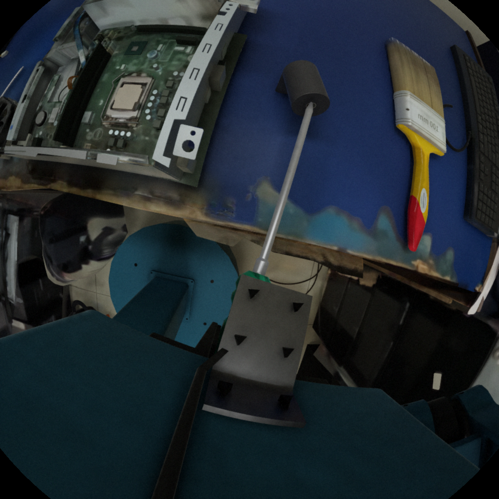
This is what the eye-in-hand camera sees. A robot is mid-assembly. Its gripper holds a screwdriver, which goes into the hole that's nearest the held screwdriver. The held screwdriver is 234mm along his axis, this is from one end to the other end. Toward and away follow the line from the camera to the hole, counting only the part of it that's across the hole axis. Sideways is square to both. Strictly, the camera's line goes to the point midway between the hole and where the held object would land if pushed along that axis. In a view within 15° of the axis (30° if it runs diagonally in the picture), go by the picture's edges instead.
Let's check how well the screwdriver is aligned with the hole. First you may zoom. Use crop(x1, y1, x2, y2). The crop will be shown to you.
crop(250, 40, 350, 140)
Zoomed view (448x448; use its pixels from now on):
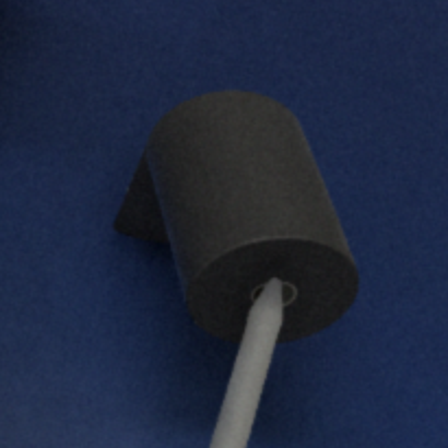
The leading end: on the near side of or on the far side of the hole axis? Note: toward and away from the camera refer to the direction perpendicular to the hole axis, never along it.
Near side
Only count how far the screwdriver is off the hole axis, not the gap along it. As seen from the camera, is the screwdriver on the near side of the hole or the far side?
near
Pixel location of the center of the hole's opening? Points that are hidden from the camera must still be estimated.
[273, 294]
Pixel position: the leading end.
[276, 280]
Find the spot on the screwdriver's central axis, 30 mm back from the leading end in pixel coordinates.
[243, 387]
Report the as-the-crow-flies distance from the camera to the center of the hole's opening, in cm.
21.5 cm
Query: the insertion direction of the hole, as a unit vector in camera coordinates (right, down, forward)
[-0.09, -0.99, 0.07]
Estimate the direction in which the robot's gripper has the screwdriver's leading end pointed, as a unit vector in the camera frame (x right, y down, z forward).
[0.32, -0.94, 0.06]
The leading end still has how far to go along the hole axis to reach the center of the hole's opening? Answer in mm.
2.5 mm
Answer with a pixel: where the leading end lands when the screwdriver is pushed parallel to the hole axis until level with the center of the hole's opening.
[273, 271]
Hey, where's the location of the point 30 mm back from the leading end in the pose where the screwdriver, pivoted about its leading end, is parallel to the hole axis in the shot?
[310, 400]
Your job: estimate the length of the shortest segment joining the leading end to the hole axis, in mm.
7.8 mm
